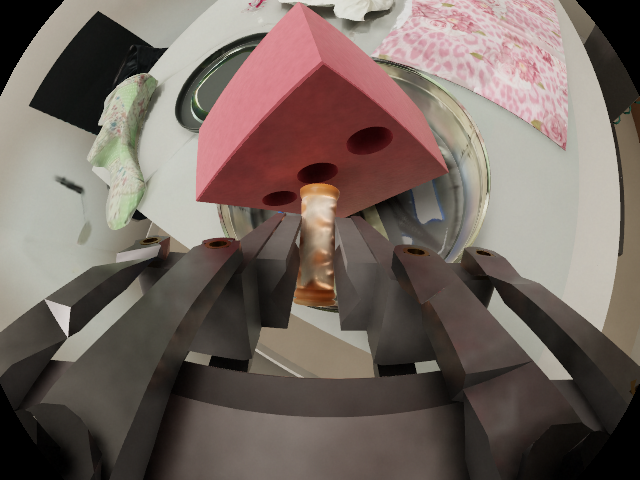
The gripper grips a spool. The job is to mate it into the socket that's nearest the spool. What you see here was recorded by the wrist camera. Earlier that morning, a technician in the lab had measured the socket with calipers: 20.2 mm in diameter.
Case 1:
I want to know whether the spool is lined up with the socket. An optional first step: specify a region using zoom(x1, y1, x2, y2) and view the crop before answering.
zoom(250, 140, 450, 340)
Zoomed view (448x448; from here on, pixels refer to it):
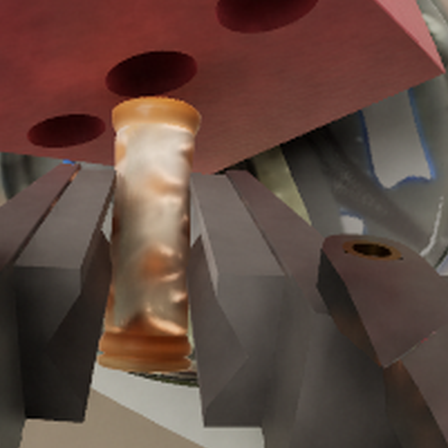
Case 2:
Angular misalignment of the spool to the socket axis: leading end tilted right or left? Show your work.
Leading end at (156, 112)
50 mm back along its center line: (145, 342)
If it were straight, that would be at (200, 339)
The difference has a component of 55.3 px left
At about 4.87 px/mm, that's 55.3 / 4.87 = 11.4 mm
Its back end leans asin(11.4 / 50) = 13° that way, so its leading end points right
=> right
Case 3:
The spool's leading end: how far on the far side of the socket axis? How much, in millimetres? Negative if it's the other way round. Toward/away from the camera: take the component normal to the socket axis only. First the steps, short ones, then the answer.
Leading end at (156, 112), socket at (151, 75)
Gap along the axis ≈ 6.0 mm
Pushed straight in, it lands at (151, 89)
Its miss has a component of 13.3 px farther from the camera
Scale that way ≈ 2.05 px/mm
Offset = 13.3 / 2.05 = 6.5 mm
=> +6.5
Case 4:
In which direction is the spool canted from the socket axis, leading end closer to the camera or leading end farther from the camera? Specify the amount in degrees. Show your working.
If it were straight, the spool would be seen about 66° from end-on
It's seen about 69° from end-on
Its back end leans 69 - 66 = 3° farther from the camera, so its leading end points closer to the camera
=> 3 degrees closer
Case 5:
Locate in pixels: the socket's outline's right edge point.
(197, 66)
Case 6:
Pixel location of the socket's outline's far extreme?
(155, 95)
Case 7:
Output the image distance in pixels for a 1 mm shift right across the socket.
4.7
